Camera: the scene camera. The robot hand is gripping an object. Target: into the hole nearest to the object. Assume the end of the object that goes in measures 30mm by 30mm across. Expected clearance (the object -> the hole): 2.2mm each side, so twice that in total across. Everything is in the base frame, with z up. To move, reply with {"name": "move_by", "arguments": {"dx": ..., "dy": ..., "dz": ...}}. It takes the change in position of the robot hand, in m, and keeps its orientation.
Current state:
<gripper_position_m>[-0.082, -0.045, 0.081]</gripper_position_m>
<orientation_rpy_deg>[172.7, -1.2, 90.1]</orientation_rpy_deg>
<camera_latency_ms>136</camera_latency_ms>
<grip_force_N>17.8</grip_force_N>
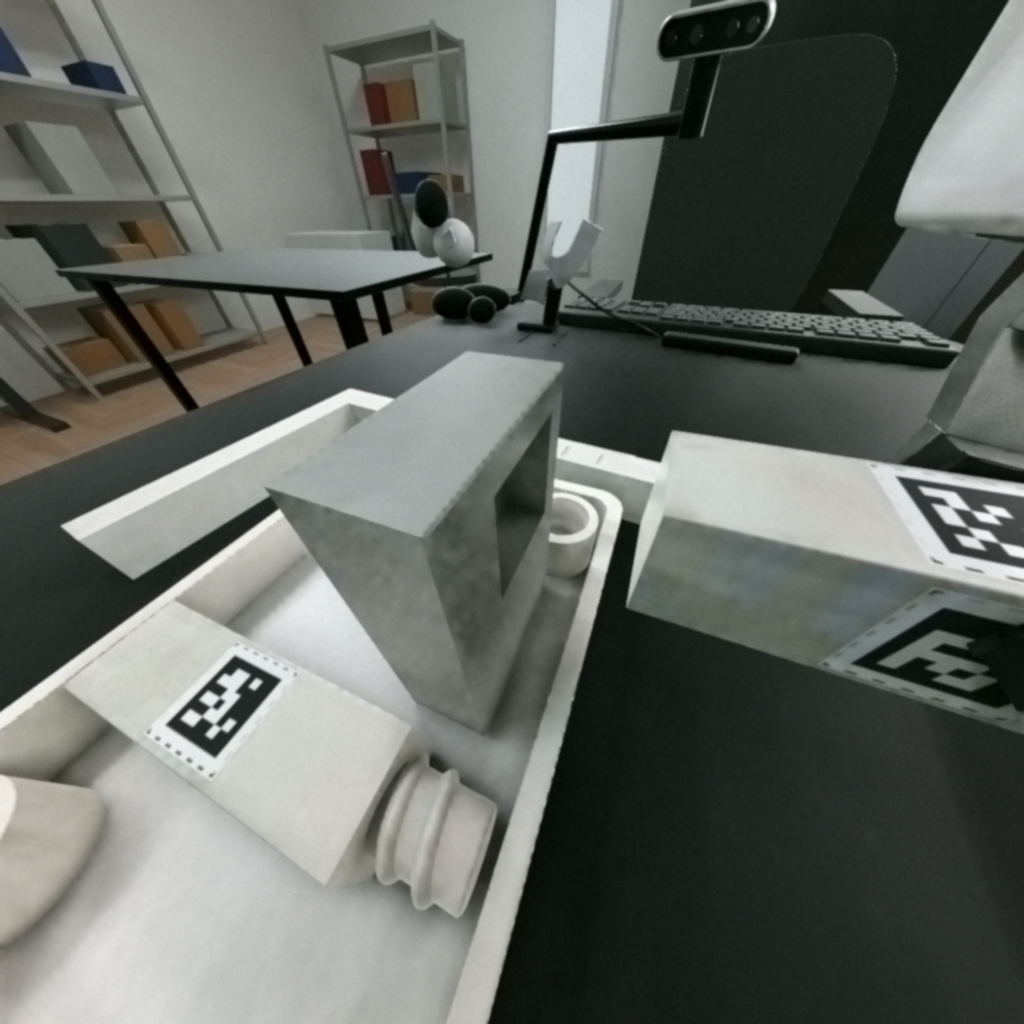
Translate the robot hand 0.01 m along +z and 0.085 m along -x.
{"name": "move_by", "arguments": {"dx": -0.085, "dy": 0.000, "dz": 0.010}}
